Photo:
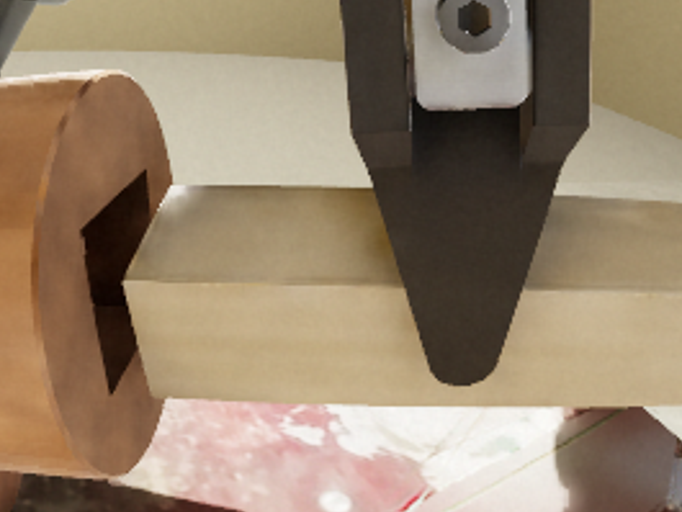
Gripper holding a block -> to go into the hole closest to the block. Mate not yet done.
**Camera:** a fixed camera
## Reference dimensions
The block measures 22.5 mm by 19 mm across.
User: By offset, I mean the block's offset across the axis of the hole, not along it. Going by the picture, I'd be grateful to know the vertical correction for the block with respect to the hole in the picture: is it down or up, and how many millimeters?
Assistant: Up, 2 mm
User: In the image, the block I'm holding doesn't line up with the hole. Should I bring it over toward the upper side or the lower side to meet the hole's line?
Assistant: upper
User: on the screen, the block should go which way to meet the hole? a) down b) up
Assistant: b
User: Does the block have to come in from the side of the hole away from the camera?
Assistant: No
